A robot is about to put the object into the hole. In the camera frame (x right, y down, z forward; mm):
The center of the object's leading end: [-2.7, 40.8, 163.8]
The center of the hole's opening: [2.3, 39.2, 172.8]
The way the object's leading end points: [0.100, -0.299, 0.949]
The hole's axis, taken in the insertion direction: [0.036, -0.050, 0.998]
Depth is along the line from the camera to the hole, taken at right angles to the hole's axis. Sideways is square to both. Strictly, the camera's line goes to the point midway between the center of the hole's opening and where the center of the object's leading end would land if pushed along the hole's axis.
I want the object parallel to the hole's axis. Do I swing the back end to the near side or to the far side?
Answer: Near side

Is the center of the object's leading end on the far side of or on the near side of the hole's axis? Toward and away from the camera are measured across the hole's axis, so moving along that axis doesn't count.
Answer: Far side

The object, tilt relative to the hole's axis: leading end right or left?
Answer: Right

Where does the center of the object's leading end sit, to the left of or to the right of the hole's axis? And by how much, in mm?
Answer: Left, 5 mm
